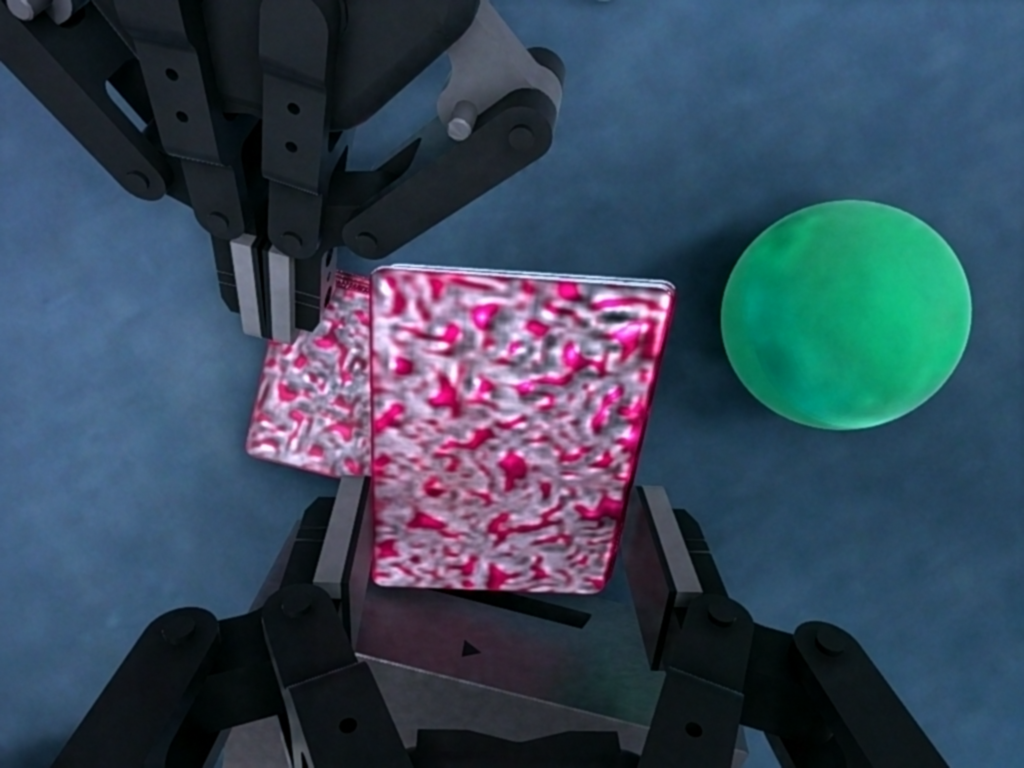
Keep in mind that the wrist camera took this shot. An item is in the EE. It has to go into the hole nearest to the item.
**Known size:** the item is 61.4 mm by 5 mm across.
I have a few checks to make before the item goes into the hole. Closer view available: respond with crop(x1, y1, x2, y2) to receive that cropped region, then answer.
crop(190, 110, 780, 700)
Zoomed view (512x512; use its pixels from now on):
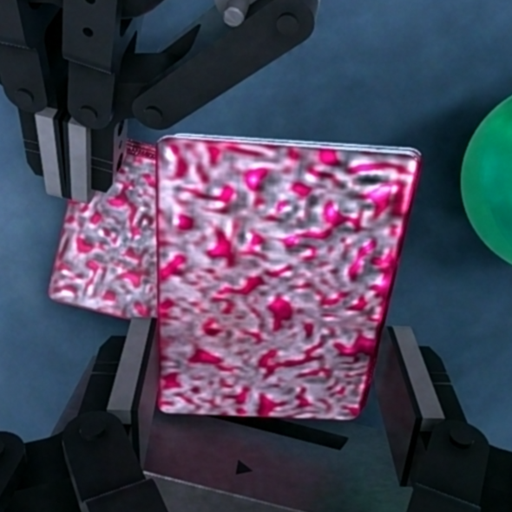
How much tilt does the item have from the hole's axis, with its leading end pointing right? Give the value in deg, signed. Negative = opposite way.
8.9
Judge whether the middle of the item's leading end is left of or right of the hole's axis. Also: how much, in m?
Right, 0.003 m
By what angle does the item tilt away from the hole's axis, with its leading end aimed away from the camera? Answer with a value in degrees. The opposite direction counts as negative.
6.3
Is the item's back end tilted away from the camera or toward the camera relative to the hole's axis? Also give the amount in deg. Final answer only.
Toward, 6.3 degrees
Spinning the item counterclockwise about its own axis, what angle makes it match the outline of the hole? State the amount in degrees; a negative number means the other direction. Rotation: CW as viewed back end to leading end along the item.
-7.5
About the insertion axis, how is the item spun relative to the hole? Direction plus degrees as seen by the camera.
CCW 7.5°
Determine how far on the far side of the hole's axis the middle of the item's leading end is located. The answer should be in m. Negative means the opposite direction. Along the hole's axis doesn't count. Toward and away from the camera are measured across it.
-0.002
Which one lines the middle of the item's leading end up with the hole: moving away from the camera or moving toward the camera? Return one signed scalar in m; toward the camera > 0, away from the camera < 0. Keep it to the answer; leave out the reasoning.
-0.002
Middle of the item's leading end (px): (263, 413)
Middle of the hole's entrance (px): (250, 419)
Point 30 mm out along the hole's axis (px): (275, 344)
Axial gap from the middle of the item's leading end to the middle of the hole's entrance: 0.006 m
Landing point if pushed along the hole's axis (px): (259, 426)
